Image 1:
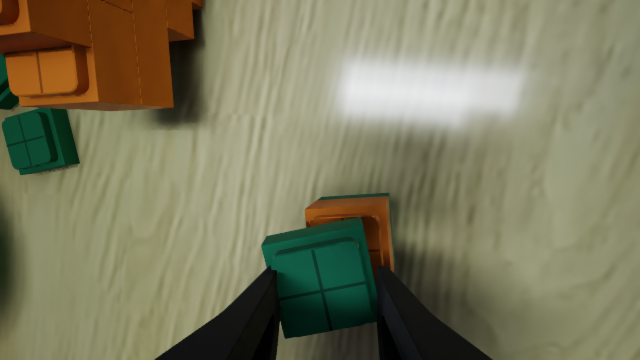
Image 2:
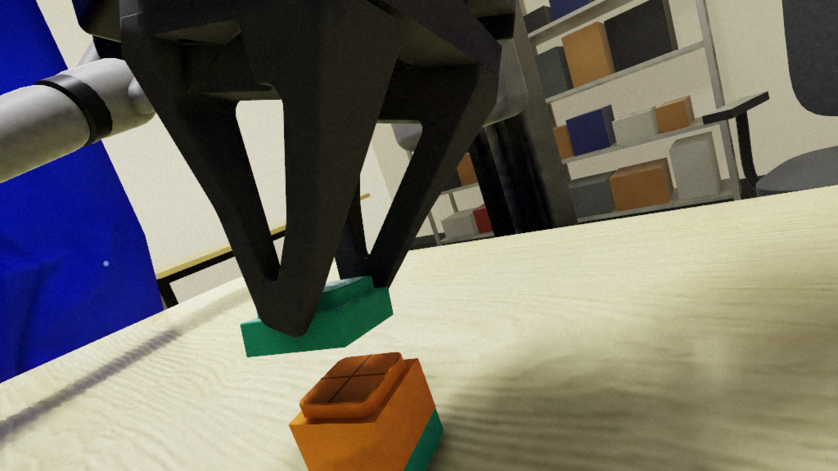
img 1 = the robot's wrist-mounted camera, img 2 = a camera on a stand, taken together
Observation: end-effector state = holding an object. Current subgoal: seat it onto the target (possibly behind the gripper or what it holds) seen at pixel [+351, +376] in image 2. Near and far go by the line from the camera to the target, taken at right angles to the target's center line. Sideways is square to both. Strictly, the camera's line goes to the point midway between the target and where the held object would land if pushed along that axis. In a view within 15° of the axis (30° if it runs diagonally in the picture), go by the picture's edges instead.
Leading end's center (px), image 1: (323, 271)
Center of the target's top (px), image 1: (345, 251)
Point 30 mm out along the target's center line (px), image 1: (328, 283)
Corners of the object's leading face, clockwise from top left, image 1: (266, 235), (360, 216), (379, 306), (288, 323)
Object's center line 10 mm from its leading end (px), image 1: (322, 284)
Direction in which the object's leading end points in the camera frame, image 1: [0.03, -0.16, 0.99]
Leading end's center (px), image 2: (326, 334)
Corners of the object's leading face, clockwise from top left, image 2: (246, 357), (312, 325), (393, 314), (345, 347)
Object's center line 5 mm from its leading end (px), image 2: (322, 318)
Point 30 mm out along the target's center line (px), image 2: (317, 290)
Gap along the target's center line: 17.5 mm
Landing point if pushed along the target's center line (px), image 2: (346, 385)
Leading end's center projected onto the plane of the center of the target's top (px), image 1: (333, 254)
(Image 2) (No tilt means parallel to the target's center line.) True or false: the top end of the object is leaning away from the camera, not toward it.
True
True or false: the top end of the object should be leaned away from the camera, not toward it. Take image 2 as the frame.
False
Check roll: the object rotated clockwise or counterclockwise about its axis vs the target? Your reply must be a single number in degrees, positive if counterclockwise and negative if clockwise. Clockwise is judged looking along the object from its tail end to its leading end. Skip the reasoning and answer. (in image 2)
6
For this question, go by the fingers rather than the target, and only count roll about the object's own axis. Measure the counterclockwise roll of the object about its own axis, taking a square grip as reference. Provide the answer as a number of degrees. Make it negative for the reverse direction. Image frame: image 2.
12
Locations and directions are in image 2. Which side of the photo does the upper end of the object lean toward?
The right.
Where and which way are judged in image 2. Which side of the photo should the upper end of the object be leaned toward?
The left.
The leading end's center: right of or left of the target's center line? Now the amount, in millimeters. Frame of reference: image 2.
2.4 mm left
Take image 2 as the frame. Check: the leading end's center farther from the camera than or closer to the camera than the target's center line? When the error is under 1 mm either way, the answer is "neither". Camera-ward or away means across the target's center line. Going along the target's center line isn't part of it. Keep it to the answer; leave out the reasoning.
Closer
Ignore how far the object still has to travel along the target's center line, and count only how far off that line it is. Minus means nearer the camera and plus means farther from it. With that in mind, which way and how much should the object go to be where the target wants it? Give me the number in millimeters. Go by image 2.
+4.1 mm
